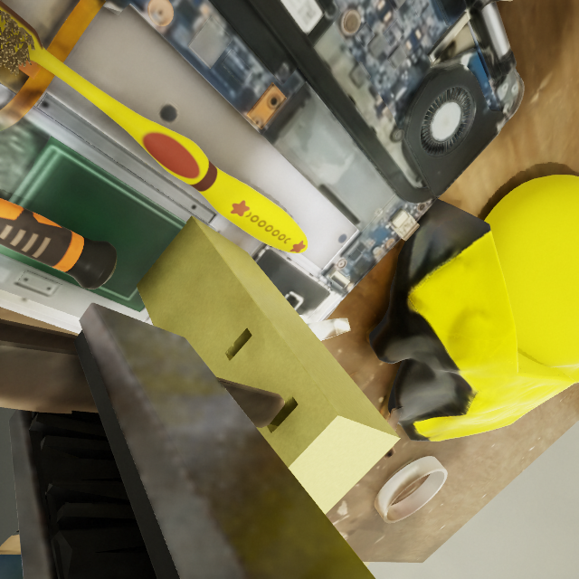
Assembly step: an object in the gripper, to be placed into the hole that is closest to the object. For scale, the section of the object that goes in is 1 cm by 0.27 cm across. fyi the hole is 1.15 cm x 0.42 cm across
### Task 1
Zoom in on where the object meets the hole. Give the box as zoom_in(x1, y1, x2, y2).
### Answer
zoom_in(210, 360, 320, 470)
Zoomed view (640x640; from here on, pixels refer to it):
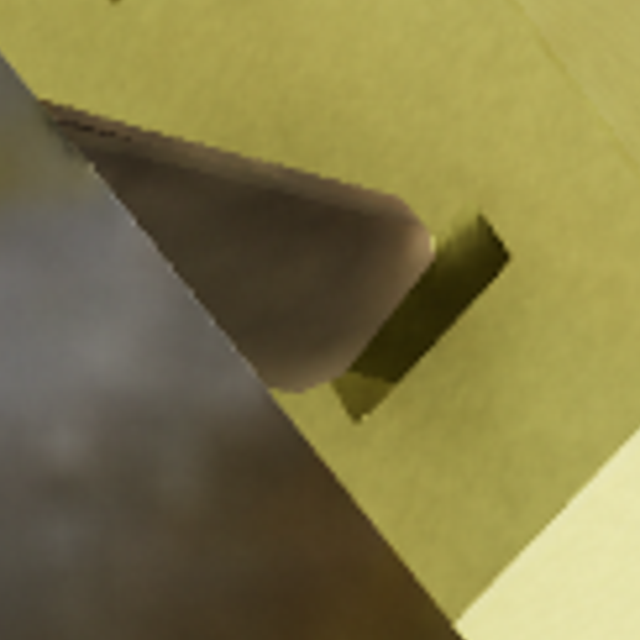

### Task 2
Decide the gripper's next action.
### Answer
Tilt the object's rear end 4.0 degrees toward the top of the picture and 7.2 degrees away from the viewer, pivoting on its leading end. Twist it 5.1 degrees clockwise, as seen from its rear end. Move the object 1 mm away from the viewer. Then slide it straight in.

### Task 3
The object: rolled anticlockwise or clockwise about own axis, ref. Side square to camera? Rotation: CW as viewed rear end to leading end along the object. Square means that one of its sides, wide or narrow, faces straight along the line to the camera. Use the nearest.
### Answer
clockwise
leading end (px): (376, 300)
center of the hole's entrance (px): (414, 311)
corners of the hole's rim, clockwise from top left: (471, 196), (513, 259), (356, 429), (318, 362)
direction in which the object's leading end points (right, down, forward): [0.52, 0.31, 0.80]
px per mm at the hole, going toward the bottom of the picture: 21.5
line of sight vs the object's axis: 33.4 degrees
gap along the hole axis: 4 mm
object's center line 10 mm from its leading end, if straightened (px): (236, 256)
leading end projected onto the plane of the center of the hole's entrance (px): (423, 315)
